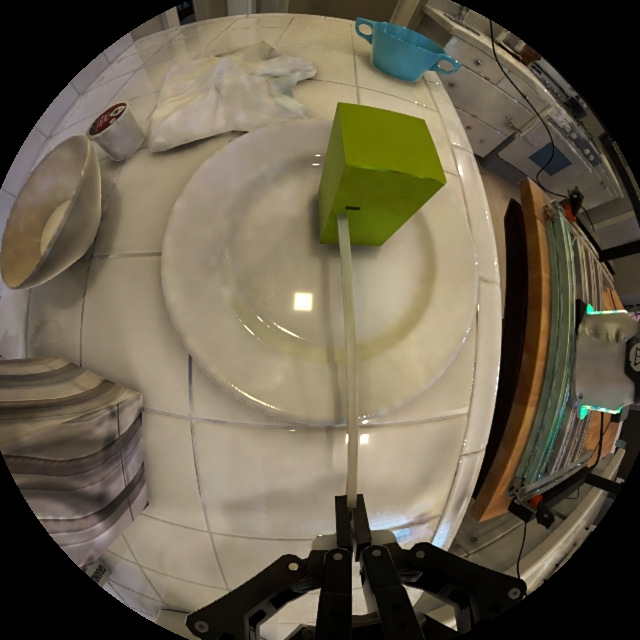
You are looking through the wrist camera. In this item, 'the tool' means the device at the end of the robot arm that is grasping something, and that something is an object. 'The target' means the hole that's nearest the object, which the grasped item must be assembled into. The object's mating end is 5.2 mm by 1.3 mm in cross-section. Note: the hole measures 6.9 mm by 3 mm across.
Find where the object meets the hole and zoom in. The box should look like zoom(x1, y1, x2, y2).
zoom(280, 180, 380, 280)
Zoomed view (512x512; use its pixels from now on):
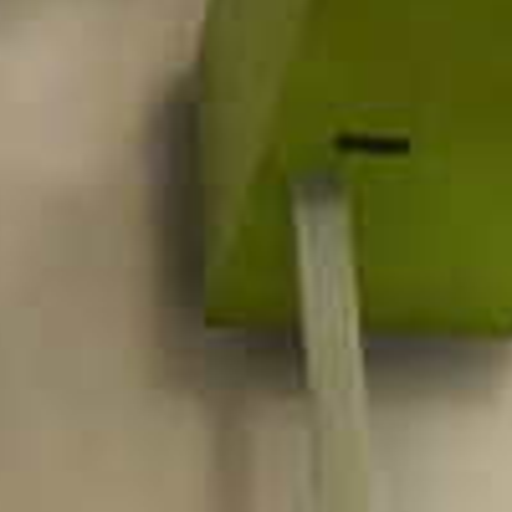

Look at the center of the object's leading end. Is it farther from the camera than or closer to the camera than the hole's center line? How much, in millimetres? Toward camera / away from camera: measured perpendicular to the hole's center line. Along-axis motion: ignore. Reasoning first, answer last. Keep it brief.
Leading end at (317, 178), hole at (372, 145)
Gap along the axis ≈ 1.3 mm
Pushed straight in, it lands at (316, 166)
Its miss has a component of 17.9 px farther from the camera
Scale that way ≈ 5.22 px/mm
Offset = 17.9 / 5.22 = 3.4 mm
=> 3.4 mm farther
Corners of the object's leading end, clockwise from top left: (290, 177), (343, 172), (344, 178), (292, 183)
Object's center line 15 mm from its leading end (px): (329, 327)
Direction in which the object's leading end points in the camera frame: [-0.04, -1.00, 0.04]
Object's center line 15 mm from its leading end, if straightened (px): (327, 327)
